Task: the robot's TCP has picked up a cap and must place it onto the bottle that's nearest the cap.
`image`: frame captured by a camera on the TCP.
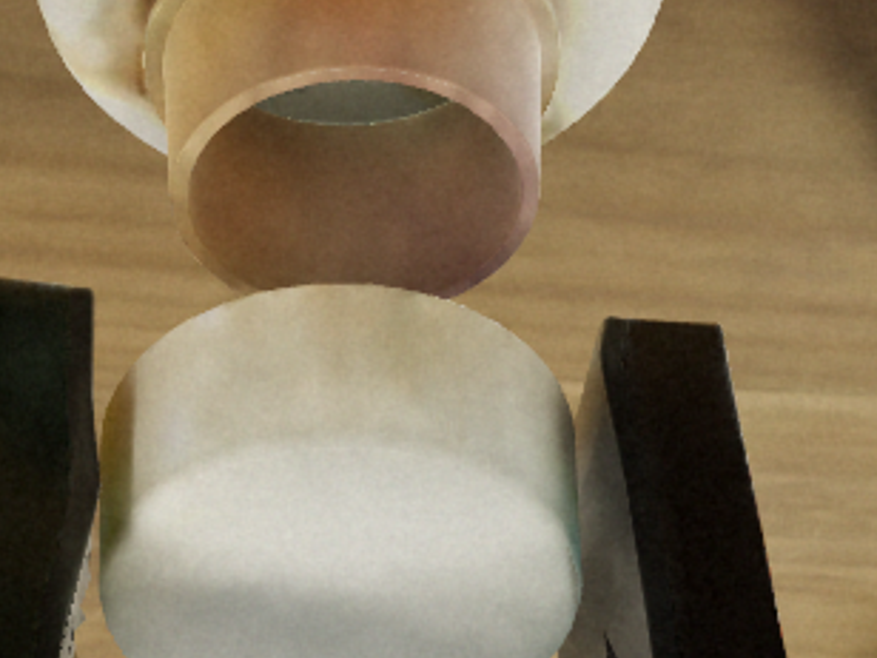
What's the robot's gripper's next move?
Swing the cap's rear end 3° to the far side, pivoting on its leading end. Shift the cap 1.4 mm right and 5.5 mm to the near side. Then slide it straight on.
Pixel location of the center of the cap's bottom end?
(336, 441)
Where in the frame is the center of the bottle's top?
(353, 201)
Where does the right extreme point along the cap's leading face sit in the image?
(575, 437)
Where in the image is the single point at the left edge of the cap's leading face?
(100, 446)
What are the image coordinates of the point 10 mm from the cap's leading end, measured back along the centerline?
(339, 582)
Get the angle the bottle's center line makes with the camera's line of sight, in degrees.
47°
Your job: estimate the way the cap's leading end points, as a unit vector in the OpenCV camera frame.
[0.03, -0.69, 0.72]
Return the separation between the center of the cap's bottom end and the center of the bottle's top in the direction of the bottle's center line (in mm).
13.8 mm
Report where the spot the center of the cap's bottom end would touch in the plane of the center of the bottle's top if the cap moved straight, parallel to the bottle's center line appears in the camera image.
(332, 262)
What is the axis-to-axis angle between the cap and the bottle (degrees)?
3°
